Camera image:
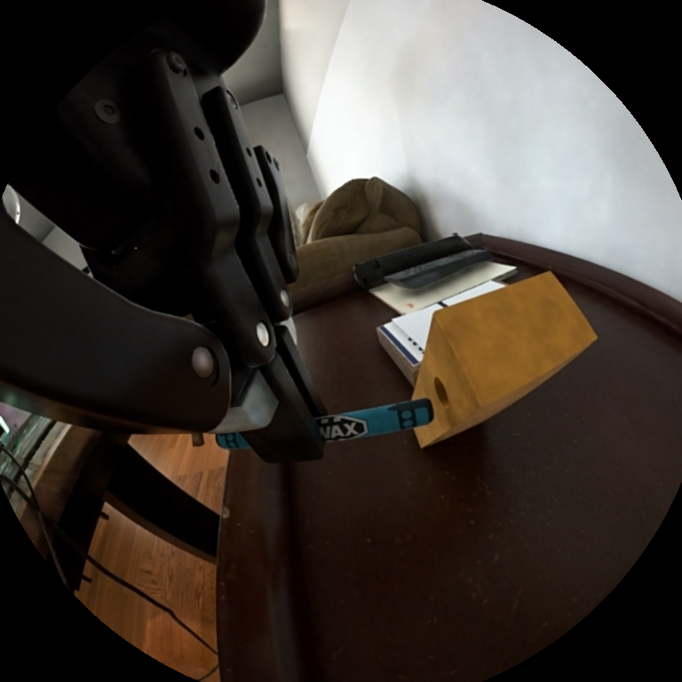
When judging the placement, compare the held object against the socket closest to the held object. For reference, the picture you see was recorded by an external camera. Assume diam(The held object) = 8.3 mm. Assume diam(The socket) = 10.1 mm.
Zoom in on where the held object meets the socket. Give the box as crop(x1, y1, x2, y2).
crop(330, 330, 480, 480)
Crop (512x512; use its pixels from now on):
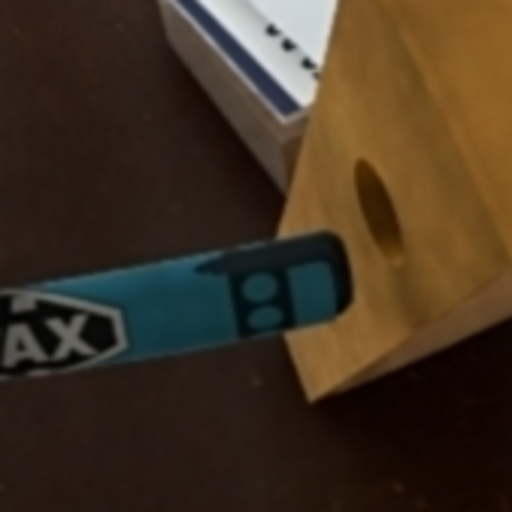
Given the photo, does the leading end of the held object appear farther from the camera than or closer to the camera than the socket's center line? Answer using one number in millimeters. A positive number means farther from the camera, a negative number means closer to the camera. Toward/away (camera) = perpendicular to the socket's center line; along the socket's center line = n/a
2
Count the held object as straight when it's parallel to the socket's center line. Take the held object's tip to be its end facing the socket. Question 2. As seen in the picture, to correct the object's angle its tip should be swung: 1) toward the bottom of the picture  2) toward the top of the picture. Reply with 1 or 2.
2
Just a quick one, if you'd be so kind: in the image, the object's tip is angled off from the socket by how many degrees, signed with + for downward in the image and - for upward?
+9°
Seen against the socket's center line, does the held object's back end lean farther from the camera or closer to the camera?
Farther
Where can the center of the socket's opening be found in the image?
(378, 212)
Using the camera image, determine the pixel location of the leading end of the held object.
(350, 267)
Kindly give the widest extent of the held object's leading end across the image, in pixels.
85 px
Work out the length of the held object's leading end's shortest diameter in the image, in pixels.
11 px
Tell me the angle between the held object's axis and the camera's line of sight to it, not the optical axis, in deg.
83°
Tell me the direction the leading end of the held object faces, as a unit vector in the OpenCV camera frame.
[0.96, -0.22, -0.17]
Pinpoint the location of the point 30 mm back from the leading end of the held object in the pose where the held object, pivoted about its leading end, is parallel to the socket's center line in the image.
(26, 381)
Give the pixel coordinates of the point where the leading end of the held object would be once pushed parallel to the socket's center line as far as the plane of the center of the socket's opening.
(387, 252)
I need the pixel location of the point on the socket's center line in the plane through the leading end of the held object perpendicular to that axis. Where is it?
(340, 227)
